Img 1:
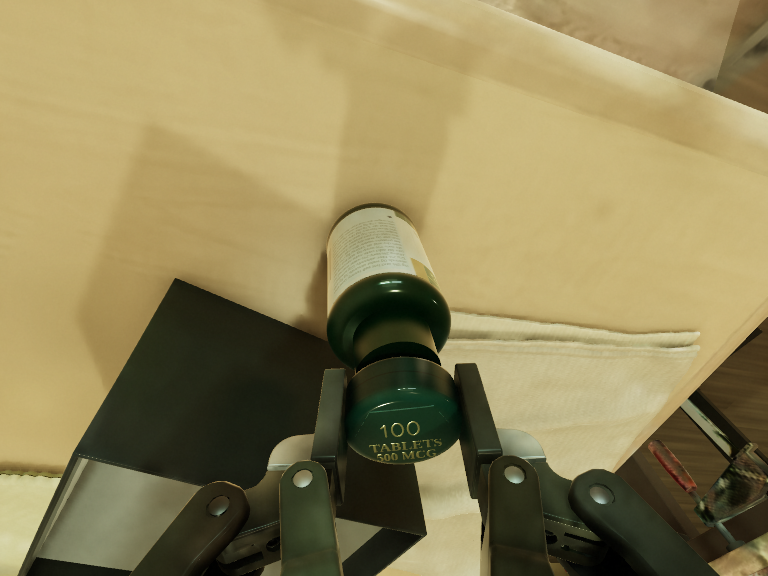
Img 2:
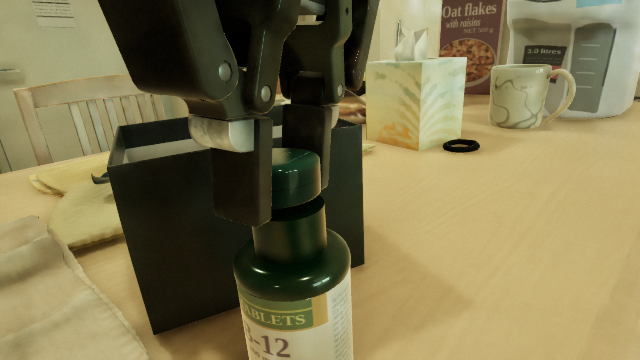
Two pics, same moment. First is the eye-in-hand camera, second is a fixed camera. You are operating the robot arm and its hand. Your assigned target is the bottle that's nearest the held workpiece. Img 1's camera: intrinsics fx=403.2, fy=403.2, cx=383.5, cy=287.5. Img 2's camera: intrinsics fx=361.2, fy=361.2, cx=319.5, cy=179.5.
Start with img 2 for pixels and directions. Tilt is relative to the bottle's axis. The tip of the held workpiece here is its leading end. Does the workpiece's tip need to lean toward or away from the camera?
It needs to lean away from the camera.
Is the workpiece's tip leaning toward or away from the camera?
It's leaning toward the camera.
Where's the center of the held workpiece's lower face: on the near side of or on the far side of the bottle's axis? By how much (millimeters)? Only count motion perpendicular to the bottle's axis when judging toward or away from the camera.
3.6 mm to the far side
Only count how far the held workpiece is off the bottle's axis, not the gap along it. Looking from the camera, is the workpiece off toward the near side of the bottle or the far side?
Far side
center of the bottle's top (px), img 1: [398, 374]
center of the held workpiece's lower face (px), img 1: [400, 394]
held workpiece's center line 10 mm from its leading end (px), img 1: [402, 418]
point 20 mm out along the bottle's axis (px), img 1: [408, 421]
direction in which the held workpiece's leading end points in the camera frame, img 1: [-0.04, -0.58, 0.81]
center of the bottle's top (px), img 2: [287, 204]
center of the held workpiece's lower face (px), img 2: [273, 193]
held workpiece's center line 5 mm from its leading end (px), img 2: [272, 182]
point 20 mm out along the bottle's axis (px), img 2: [282, 157]
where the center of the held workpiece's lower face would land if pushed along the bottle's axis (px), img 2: [274, 202]
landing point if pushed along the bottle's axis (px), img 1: [399, 386]
